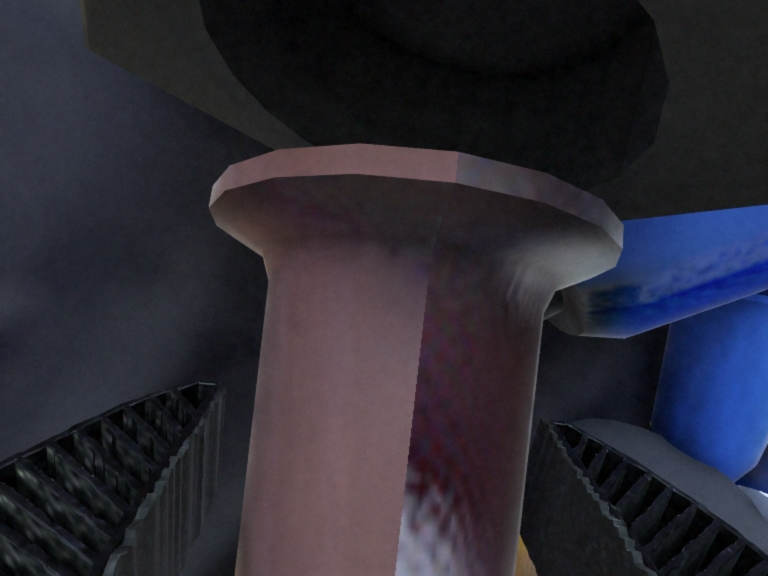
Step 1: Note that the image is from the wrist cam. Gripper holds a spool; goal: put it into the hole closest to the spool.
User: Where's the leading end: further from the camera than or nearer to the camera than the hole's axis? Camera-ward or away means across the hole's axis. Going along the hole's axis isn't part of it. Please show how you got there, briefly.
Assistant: Leading end at (411, 233), hole at (416, 103)
Gap along the axis ≈ 18.5 mm
Pushed straight in, it lands at (437, 154)
Its miss has a component of 40.5 px further from the camera
Scale that way ≈ 2.61 px/mm
Offset = 40.5 / 2.61 = 15.5 mm
Final answer: further
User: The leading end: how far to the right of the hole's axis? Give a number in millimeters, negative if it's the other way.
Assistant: +7.0
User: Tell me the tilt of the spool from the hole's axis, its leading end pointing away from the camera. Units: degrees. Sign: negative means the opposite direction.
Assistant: 0
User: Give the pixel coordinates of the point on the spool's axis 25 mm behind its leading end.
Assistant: (396, 355)
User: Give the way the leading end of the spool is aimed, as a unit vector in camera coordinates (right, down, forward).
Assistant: [0.12, -0.98, 0.15]
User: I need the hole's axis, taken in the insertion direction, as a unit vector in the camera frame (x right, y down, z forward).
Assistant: [0.31, -0.94, 0.16]
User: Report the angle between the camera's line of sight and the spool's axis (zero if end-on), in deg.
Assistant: 74
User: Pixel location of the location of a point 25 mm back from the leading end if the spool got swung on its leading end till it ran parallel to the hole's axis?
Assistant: (373, 349)
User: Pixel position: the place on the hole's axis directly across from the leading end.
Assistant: (384, 197)
